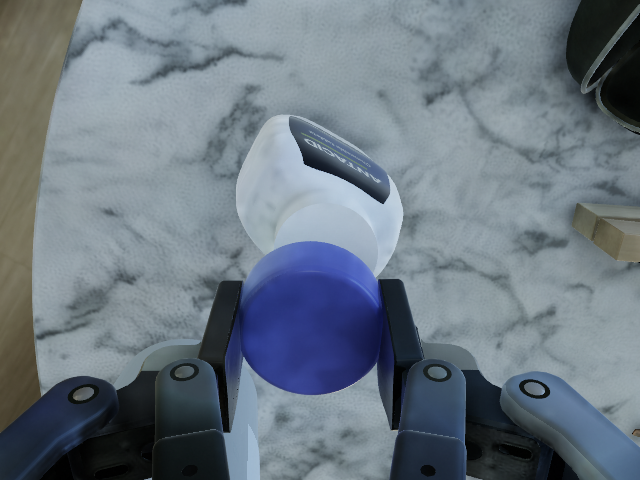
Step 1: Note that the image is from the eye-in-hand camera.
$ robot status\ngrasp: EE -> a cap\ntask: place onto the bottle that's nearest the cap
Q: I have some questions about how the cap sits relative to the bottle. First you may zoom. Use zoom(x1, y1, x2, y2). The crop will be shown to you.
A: zoom(170, 150, 470, 450)
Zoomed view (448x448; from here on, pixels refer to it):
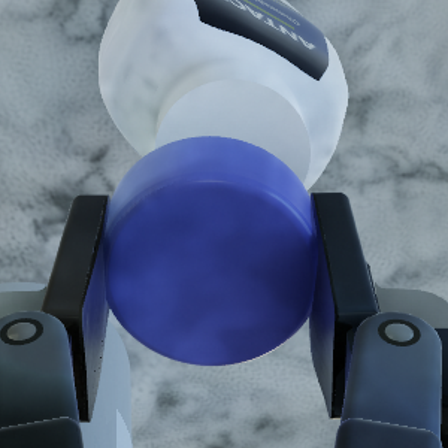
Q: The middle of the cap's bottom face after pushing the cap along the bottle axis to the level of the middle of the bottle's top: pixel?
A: (208, 163)
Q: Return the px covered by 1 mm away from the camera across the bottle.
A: 4.2
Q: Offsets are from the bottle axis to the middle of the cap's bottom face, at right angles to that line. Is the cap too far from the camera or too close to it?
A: Too far from the camera, by 1.2 mm.
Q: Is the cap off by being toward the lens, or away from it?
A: Away from the lens, 1.2 mm.
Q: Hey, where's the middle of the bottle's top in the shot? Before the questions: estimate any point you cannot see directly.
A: (232, 156)
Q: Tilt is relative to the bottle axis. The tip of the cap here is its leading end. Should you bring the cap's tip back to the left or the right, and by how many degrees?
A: The left, 2°
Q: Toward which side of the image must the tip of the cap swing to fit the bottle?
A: Left
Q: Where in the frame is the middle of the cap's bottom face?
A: (211, 232)
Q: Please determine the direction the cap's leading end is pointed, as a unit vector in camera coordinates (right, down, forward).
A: [-0.01, -0.40, 0.92]
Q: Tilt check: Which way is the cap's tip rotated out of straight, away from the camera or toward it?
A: The tip is rotated 4° toward the camera.
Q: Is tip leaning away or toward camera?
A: toward
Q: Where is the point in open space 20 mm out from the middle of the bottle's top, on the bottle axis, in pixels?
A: (236, 192)
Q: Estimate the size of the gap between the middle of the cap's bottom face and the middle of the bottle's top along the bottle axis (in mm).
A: 34.8 mm
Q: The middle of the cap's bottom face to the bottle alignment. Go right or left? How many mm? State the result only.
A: right, 5.4 mm
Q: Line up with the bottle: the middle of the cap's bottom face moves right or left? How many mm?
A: right, 5.4 mm
